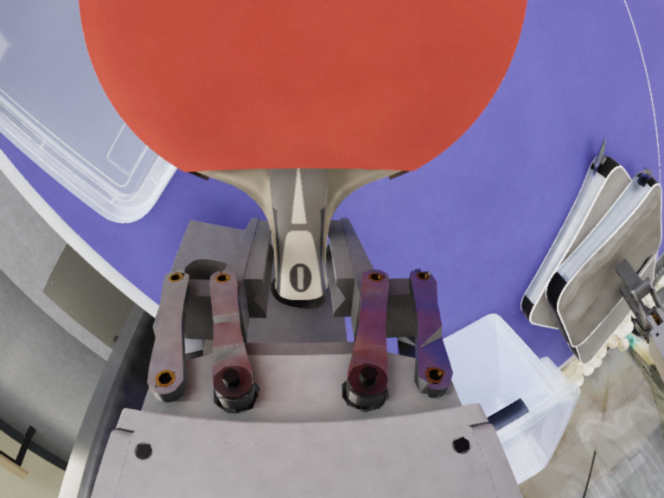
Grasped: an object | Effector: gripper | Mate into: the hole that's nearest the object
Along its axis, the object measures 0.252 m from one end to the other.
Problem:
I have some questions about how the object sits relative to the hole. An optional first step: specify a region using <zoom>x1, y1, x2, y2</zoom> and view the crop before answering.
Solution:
<zoom>180, 90, 410, 320</zoom>
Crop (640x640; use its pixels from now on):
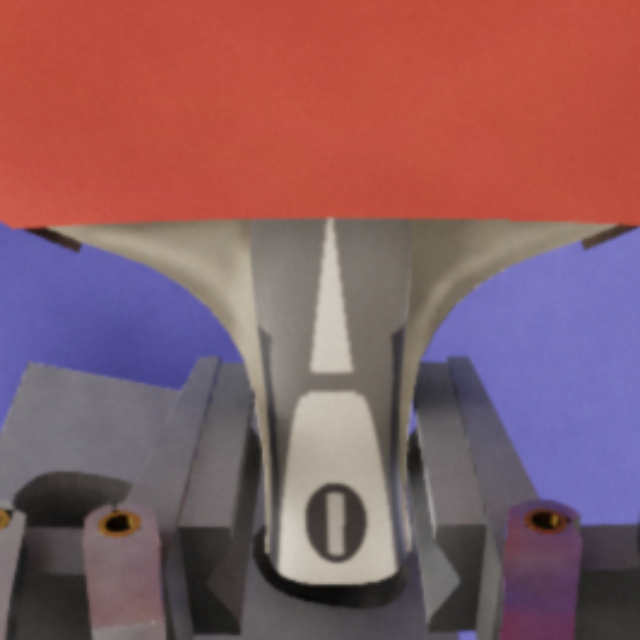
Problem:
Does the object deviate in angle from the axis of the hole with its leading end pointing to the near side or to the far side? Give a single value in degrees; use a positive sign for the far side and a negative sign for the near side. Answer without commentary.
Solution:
12
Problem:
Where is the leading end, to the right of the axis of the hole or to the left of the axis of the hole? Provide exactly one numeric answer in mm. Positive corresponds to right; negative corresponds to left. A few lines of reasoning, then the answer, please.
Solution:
Leading end at (337, 542), hole at (331, 559)
Gap along the axis ≈ 6.4 mm
Pushed straight in, it lands at (331, 559)
Its miss has a component of 0.5 px left
Scale that way ≈ 4.1 px/mm
Offset = 0.5 / 4.1 = 0.1 mm
=> -0.1
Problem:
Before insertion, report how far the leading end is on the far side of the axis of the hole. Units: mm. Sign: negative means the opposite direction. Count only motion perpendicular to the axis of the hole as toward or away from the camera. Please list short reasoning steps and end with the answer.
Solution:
Leading end at (337, 542), hole at (331, 559)
Gap along the axis ≈ 6.4 mm
Pushed straight in, it lands at (331, 559)
Its miss has a component of 0.2 px to the near side
Scale that way ≈ 3.1 px/mm
Offset = 0.2 / 3.1 = 0.1 mm
=> -0.1
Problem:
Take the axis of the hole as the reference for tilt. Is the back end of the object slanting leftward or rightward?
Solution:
It slants leftward.
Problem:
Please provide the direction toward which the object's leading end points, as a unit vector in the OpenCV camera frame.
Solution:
[-0.06, 0.62, 0.78]
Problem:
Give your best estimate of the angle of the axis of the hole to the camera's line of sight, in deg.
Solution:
41
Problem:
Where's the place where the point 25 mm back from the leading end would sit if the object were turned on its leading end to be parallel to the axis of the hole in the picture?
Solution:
(365, 472)
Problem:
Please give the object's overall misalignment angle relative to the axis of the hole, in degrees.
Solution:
17
